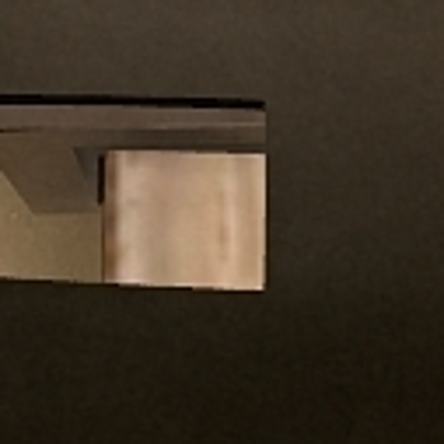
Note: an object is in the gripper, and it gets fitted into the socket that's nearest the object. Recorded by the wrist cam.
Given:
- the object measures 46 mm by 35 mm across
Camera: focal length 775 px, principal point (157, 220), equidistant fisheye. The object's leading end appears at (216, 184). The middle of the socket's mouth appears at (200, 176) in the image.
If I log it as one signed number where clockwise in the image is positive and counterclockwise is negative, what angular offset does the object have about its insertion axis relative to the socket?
8°

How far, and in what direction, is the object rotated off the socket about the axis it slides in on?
8 degrees clockwise

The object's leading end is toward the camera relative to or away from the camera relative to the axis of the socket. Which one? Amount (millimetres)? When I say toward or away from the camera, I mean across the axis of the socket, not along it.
Unclear from this view: probably between 8.0 mm toward and 2.0 mm away. I'd look again from closer, or from another side.

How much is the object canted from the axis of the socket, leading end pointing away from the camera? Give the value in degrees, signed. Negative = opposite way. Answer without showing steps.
0

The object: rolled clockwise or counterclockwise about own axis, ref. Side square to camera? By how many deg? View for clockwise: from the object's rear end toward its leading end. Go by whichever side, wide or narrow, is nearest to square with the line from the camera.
10° clockwise

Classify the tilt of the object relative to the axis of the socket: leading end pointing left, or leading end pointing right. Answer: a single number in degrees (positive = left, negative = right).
+1

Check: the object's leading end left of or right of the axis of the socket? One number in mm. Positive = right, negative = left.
+3.3

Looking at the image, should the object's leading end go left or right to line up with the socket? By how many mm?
3.3 mm left

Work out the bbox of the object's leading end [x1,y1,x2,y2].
[102, 150, 349, 210]

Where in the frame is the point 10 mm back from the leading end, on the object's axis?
(218, 230)

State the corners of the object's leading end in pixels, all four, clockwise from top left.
(107, 150), (349, 157), (301, 210), (102, 207)

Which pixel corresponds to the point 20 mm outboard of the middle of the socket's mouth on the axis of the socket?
(201, 269)

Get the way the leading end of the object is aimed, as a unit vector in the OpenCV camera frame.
[-0.01, -0.96, 0.28]

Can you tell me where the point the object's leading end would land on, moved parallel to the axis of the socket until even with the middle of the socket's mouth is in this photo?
(216, 171)
